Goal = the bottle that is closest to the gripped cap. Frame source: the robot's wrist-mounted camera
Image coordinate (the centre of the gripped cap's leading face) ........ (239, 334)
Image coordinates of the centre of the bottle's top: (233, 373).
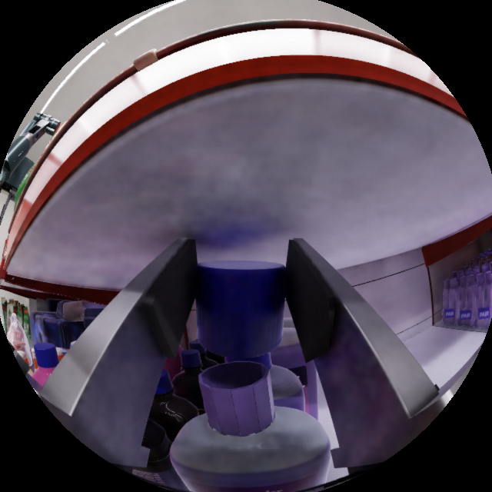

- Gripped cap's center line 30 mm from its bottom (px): (240, 270)
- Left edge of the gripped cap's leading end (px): (197, 334)
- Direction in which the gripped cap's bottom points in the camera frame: [-0.02, 1.00, 0.00]
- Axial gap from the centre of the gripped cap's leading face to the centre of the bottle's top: 19.0 mm
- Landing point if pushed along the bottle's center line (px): (245, 370)
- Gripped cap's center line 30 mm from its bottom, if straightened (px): (231, 271)
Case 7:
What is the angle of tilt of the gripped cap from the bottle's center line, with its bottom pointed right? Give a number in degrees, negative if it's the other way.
-7
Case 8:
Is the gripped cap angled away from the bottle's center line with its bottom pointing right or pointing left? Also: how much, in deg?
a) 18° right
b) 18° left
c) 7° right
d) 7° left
d
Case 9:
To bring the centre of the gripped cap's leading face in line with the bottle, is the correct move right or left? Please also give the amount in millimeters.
Left, 5.8 mm
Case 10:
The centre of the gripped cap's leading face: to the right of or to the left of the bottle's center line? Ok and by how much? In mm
Right, 5.8 mm
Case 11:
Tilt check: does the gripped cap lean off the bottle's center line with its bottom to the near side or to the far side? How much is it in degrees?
Far side, 16°
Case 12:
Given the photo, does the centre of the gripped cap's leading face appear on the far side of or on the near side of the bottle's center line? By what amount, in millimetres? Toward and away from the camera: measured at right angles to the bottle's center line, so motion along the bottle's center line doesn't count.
Far side, 2.1 mm
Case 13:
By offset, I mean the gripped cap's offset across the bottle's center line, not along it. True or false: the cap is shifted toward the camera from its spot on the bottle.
False
